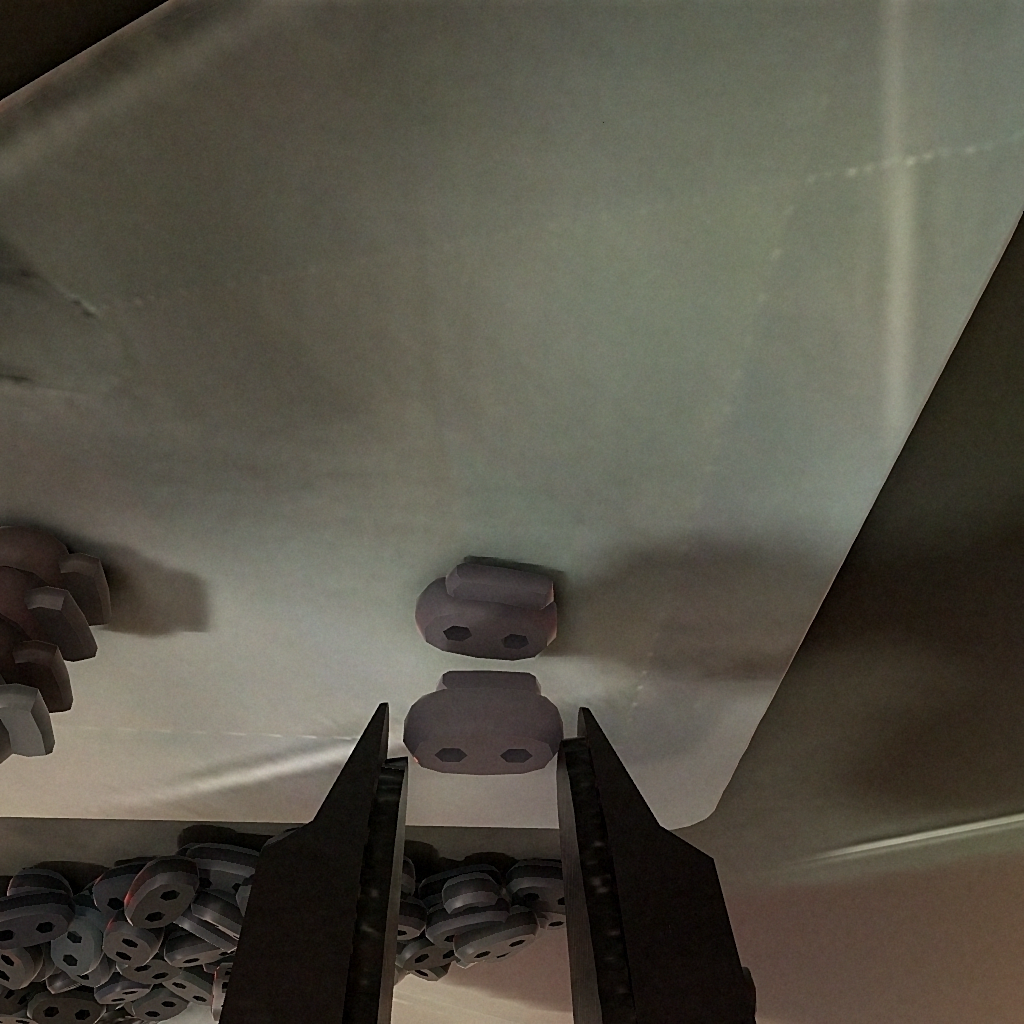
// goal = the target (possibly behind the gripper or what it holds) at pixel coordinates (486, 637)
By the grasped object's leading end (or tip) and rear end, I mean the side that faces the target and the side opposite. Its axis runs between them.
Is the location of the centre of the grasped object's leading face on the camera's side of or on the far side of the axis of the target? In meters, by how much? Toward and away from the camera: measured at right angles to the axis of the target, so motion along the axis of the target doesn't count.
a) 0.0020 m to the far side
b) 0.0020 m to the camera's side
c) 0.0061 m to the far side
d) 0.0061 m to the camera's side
b

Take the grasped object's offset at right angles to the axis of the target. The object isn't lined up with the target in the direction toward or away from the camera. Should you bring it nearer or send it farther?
Farther

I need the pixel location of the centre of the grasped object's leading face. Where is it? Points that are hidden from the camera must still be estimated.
(483,709)

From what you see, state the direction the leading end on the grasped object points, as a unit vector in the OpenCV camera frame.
[-0.01, -0.76, 0.65]

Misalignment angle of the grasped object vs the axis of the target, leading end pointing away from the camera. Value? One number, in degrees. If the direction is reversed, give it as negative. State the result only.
1

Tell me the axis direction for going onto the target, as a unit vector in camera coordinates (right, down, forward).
[0.00, -0.77, 0.64]

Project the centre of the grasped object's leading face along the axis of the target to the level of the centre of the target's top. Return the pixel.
(485,630)

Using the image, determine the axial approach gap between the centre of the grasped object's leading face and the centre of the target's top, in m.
0.0134

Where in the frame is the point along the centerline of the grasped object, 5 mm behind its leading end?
(483,741)

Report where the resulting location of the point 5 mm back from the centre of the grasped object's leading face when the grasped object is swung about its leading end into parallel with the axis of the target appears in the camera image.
(483,741)

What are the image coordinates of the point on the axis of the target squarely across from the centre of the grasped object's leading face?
(485,715)
